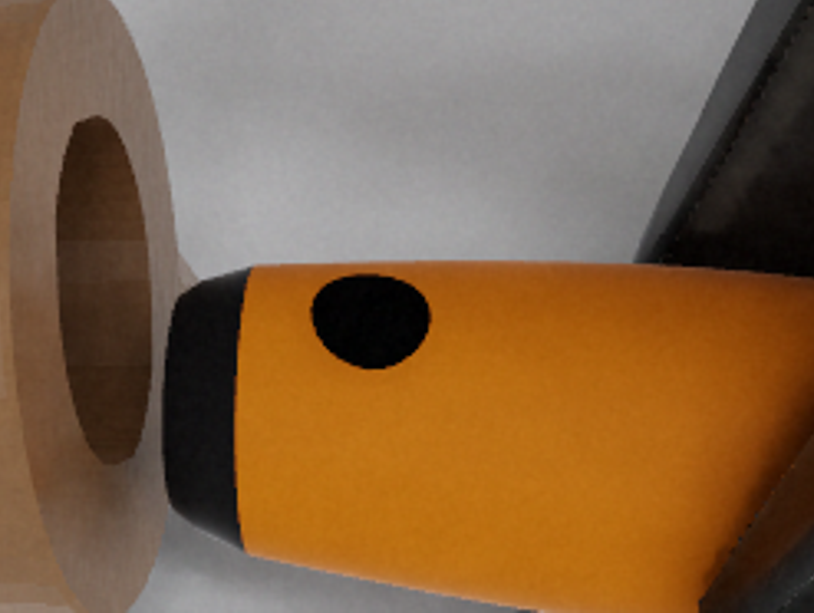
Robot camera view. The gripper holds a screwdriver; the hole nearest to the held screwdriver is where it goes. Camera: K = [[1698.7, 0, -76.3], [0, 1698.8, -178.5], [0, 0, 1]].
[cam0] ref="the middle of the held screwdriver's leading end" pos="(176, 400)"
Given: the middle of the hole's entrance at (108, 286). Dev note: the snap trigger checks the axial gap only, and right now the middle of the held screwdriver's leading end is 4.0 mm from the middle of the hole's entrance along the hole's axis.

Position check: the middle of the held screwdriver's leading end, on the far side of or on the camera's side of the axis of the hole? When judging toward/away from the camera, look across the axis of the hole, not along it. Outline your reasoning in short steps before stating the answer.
Leading end at (176, 400), hole at (108, 286)
Gap along the axis ≈ 4.0 mm
Pushed straight in, it lands at (129, 399)
Its miss has a component of 17.3 px away from the camera
Scale that way ≈ 3.28 px/mm
Offset = 17.3 / 3.28 = 5.3 mm
=> far side

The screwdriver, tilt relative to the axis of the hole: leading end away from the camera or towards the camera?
towards

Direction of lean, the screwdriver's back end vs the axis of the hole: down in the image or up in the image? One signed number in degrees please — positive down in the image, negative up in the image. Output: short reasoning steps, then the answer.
Leading end at (176, 400)
30 mm back along its center line: (565, 433)
If it were straight, that would be at (563, 402)
The difference has a component of 32.1 px down in the image
At about 13.92 px/mm, that's 32.1 / 13.92 = 2.3 mm
Its back end leans asin(2.3 / 30) = 4° that way, so its leading end points up in the image
=> 4

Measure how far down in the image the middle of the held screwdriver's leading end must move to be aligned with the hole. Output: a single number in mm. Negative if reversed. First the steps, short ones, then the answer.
Leading end at (176, 400), hole at (108, 286)
Gap along the axis ≈ 4.0 mm
Pushed straight in, it lands at (129, 399)
Its miss has a component of 113.8 px down in the image
Scale that way ≈ 12.66 px/mm
Offset = 113.8 / 12.66 = 9.0 mm
=> -9.0
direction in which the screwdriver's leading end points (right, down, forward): [-0.95, 0.02, 0.31]
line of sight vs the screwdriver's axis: 80°
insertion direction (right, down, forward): [-0.93, 0.11, 0.36]
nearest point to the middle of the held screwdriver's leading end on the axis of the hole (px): (155, 285)
